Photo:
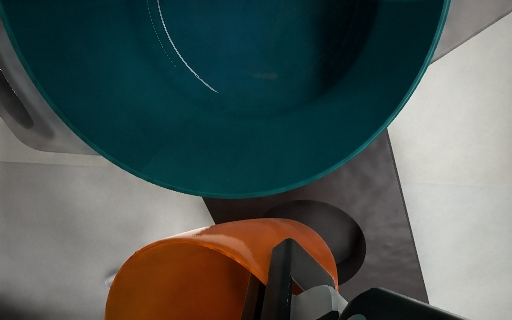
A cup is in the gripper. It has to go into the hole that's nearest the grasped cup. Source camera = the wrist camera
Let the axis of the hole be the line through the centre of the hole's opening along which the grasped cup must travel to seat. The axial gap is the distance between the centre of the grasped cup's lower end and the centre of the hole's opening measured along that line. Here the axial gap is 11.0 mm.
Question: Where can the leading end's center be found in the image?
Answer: (287, 268)
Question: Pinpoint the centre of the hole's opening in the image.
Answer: (306, 248)
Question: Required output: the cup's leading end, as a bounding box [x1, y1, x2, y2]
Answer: [242, 218, 338, 317]
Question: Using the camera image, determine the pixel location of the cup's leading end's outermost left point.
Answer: (242, 257)
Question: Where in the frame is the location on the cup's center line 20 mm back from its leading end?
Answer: (271, 284)
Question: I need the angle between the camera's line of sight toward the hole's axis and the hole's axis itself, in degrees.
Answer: 40
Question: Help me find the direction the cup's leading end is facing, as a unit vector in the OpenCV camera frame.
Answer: [0.44, -0.09, 0.89]
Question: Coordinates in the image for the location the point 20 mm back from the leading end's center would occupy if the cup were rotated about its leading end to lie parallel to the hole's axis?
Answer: (284, 299)
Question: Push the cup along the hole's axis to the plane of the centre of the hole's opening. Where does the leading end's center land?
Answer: (288, 253)
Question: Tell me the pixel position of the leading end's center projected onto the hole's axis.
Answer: (305, 263)
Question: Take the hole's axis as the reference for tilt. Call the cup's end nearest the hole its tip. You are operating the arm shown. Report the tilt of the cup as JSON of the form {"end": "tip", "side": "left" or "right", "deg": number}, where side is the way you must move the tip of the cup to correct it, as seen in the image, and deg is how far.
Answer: {"end": "tip", "side": "left", "deg": 18}
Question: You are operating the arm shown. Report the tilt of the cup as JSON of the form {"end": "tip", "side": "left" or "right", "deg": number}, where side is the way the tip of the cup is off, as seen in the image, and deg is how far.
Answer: {"end": "tip", "side": "right", "deg": 18}
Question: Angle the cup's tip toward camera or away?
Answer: toward
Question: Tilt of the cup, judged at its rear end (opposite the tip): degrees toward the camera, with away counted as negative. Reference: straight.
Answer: 19°
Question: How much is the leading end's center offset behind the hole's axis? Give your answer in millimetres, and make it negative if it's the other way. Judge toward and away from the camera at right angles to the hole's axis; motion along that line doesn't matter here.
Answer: 4.1
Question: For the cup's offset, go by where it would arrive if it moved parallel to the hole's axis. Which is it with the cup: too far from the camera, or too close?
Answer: Too far from the camera, 4.1 mm.
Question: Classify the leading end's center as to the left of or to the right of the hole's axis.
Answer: left
